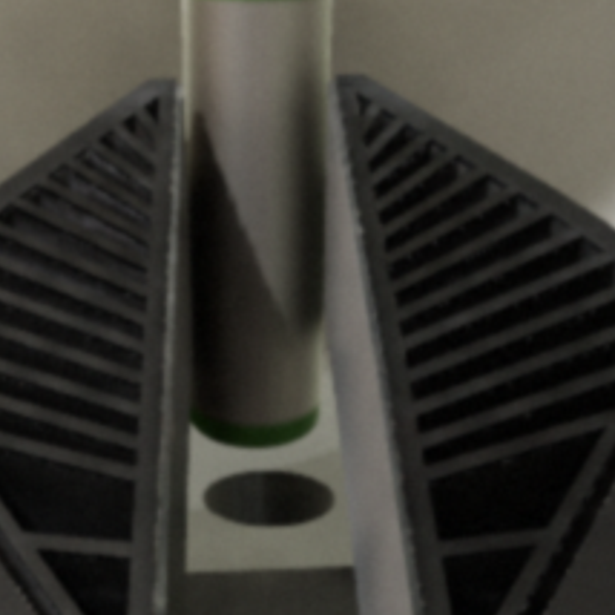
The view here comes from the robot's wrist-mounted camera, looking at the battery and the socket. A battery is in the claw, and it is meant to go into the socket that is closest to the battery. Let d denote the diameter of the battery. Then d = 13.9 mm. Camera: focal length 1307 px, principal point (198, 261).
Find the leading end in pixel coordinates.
(254, 429)
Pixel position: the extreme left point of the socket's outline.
(202, 496)
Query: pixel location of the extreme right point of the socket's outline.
(335, 498)
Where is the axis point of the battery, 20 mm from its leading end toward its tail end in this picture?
(255, 253)
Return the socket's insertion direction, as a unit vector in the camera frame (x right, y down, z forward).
[0.01, 0.97, 0.25]
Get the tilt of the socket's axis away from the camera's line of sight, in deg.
65.1
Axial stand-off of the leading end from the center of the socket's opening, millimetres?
10.1 mm
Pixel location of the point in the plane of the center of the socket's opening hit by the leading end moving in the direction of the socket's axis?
(254, 515)
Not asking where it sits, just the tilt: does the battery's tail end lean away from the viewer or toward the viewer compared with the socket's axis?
toward
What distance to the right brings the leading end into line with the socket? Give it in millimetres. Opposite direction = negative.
+1.6
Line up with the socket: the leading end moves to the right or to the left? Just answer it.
right
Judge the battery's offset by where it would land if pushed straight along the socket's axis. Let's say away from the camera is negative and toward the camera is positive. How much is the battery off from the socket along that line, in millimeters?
+4.7 mm
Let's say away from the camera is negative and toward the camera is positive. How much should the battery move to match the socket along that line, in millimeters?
-4.7 mm
